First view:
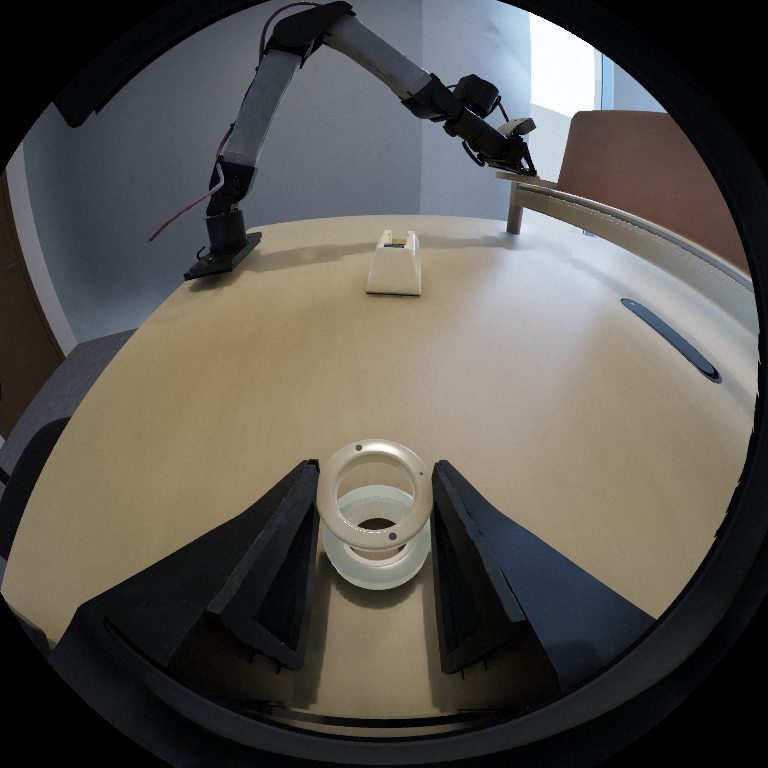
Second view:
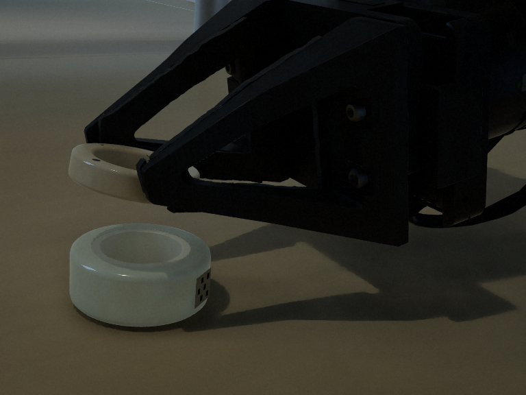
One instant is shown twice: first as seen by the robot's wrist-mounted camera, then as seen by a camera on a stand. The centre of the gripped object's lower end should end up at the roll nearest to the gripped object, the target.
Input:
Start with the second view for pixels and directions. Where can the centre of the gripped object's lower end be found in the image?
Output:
[132, 185]

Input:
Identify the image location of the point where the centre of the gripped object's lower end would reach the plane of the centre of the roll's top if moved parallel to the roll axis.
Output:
[130, 248]

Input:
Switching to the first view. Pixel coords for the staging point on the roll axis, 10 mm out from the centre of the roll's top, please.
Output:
[376, 520]

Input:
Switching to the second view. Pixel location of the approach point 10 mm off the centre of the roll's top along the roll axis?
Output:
[142, 216]

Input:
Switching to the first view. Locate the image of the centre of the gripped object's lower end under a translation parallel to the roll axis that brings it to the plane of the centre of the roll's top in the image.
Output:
[376, 521]

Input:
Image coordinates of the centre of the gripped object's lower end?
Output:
[375, 497]

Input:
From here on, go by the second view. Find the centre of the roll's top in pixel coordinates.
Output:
[141, 246]

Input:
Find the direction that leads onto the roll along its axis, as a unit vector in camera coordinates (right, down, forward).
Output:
[-0.09, 0.94, 0.32]

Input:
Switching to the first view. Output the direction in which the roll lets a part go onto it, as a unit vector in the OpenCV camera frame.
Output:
[0.00, 0.76, 0.65]

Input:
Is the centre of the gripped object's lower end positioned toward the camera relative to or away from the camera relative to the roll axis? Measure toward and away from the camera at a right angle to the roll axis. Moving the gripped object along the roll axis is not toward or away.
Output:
Away

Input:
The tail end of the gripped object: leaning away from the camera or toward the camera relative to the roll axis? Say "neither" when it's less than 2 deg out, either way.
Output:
Toward

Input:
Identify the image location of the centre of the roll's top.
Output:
[377, 529]

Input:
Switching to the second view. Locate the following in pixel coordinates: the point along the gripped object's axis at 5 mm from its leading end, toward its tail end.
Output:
[135, 170]

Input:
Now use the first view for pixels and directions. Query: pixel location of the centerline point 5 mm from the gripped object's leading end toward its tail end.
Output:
[374, 493]
